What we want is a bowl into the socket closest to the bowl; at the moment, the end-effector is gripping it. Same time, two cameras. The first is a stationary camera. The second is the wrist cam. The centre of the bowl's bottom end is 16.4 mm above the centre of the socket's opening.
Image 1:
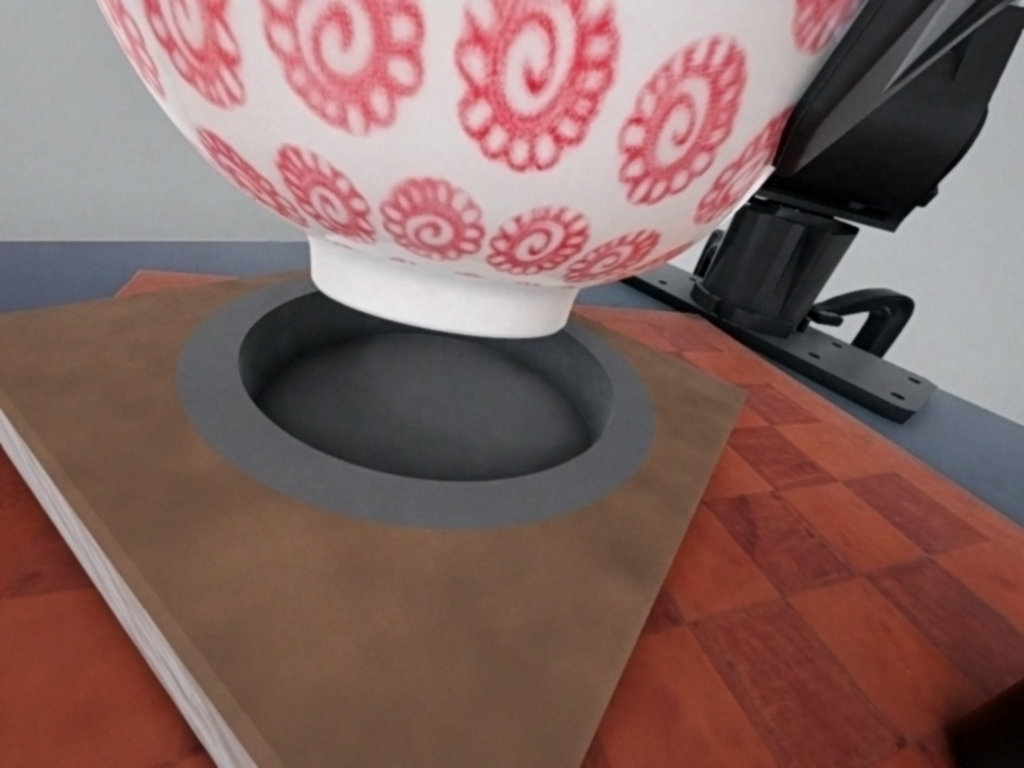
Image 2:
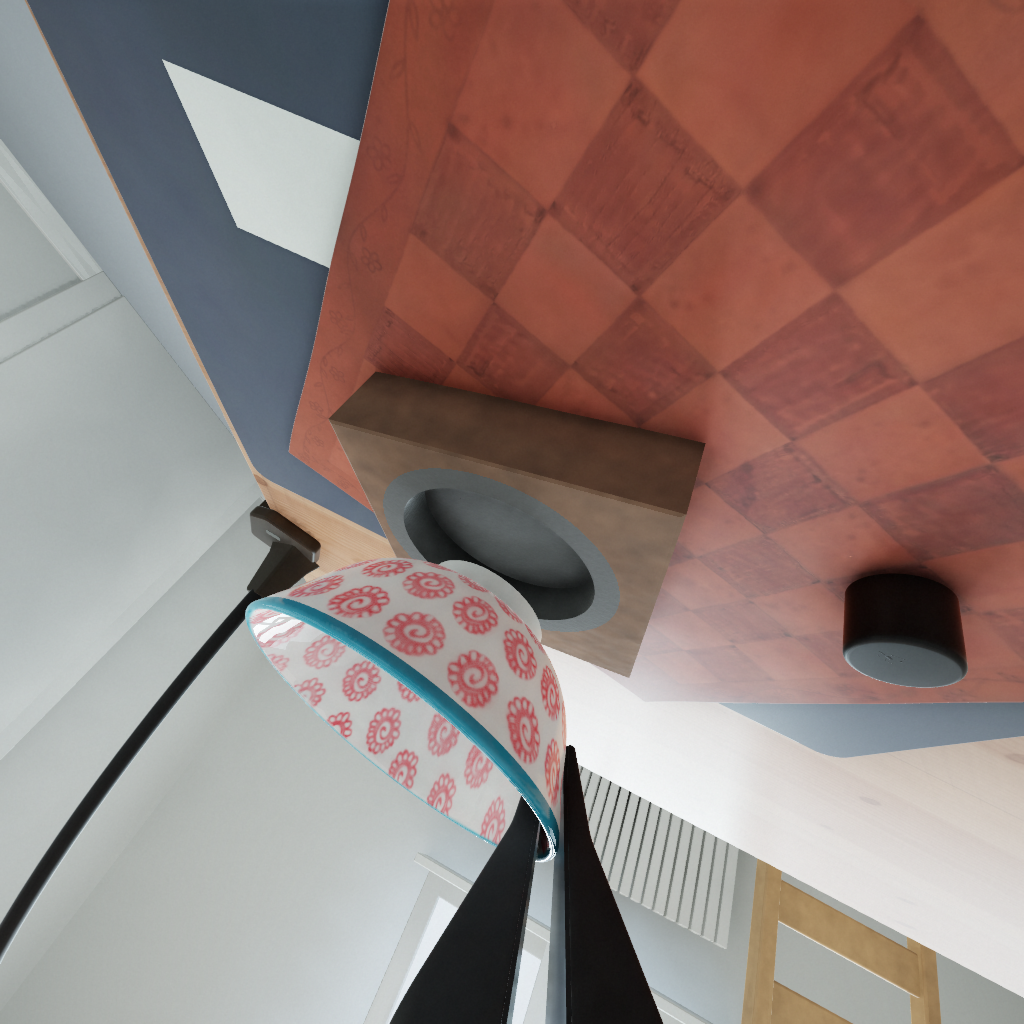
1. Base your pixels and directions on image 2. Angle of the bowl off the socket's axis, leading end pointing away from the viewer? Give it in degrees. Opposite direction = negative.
6
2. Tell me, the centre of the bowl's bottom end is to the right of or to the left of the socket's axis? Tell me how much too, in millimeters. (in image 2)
Right, 5.5 mm
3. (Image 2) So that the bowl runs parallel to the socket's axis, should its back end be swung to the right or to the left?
Right
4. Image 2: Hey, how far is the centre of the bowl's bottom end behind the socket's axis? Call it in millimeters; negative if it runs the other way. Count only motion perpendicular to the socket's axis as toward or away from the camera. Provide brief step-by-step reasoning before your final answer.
Image 2: leading end at [486, 606], socket at [494, 561]
Image 1: leading end at [445, 299], socket at [444, 352]
Let g be the gap along the axis, d the offset away from image 2's camera, and s the offset to the right in image 2
s ≈ 5.5 mm
In image 2 it looks 16.9 mm out along the axis: 0.89 g + 0.45 d - 0.01 s = 16.9
In image 1 it looks -1.4 mm across the axis (right is positive): -0.85 d + 0.53 s = -1.4
Solving: g = 16.5 mm, d = 5.1 mm
Answer: 5.1
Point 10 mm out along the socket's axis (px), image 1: [449, 314]
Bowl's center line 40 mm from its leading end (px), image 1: [481, 74]
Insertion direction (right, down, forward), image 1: [-0.21, 0.83, 0.52]
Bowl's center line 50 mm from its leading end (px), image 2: [404, 716]
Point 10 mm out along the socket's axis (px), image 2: [483, 581]
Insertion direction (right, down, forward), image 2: [0.40, -0.73, 0.55]
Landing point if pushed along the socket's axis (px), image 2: [503, 573]
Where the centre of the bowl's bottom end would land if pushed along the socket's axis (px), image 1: [435, 367]
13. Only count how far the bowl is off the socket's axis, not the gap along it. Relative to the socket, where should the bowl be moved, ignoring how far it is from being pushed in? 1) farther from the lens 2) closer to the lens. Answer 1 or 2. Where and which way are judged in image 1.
1
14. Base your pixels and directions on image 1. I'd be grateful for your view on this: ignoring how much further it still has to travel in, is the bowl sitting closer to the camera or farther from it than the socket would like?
closer
